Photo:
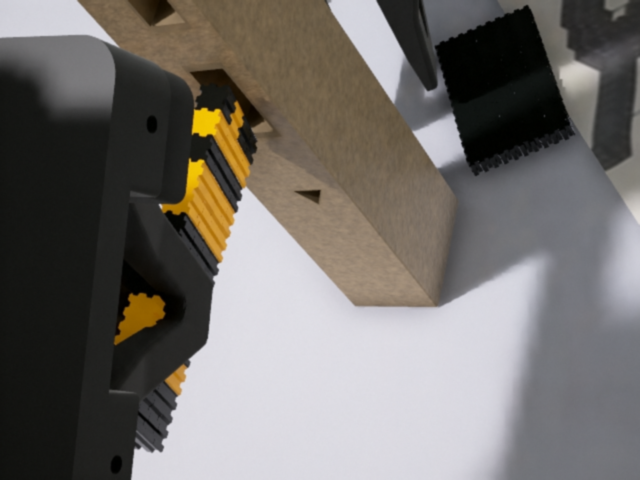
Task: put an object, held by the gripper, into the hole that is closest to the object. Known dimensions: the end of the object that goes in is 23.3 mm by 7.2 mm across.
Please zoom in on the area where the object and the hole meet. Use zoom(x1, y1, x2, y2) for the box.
zoom(70, 40, 330, 300)
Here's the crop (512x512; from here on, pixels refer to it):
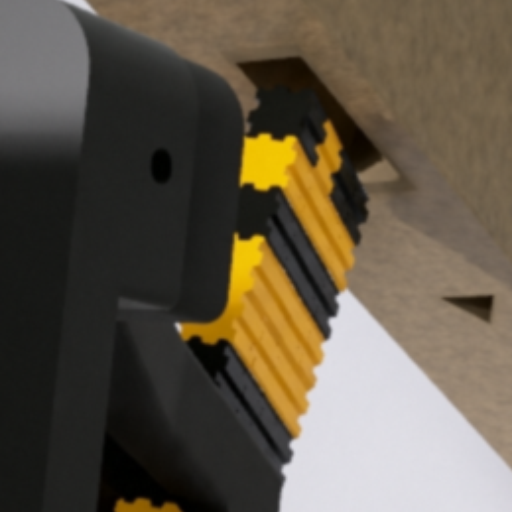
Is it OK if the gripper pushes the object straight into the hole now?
Not yet. Tilt the object's rear end 2° nearer to the camera, pivoting on its leading end. Turn it 13° anticlockwise, as seen from its rear end. Shift the object 0.7 mm further from the camera. Then slide it straight in.
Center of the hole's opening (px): [320, 122]
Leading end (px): [316, 141]
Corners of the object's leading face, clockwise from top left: [259, 82], [316, 87], [371, 197], [318, 191]
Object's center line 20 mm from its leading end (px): [267, 292]
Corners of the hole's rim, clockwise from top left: [234, 62], [301, 56], [403, 180], [339, 184]
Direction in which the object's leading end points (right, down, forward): [0.25, -0.88, 0.40]
